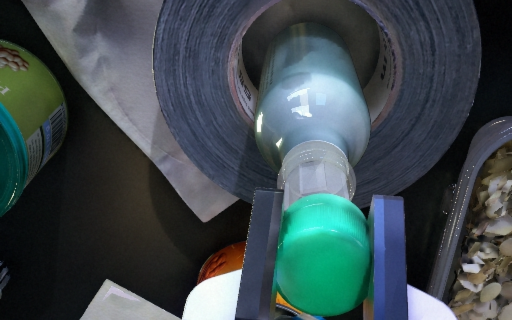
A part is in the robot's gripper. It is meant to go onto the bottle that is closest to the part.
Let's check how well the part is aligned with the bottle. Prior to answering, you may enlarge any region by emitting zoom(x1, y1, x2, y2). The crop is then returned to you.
zoom(230, 120, 430, 320)
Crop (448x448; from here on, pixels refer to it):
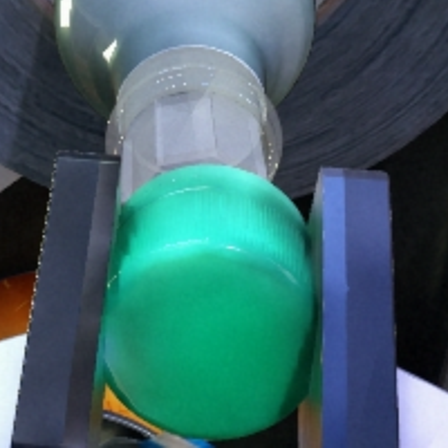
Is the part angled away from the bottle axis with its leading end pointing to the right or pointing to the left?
Right
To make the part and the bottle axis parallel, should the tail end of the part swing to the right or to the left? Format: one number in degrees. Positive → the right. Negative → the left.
+3
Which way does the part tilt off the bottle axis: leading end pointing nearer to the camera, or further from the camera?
Further
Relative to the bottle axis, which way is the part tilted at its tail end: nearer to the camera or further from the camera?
Nearer
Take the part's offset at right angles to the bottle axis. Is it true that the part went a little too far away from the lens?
No
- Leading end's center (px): (209, 257)
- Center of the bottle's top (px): (199, 215)
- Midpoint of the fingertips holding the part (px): (214, 205)
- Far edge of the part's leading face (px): (216, 346)
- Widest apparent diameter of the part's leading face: 207 px
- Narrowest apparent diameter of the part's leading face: 182 px
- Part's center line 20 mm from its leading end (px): (207, 344)
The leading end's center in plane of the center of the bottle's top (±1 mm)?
No
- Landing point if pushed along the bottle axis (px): (204, 201)
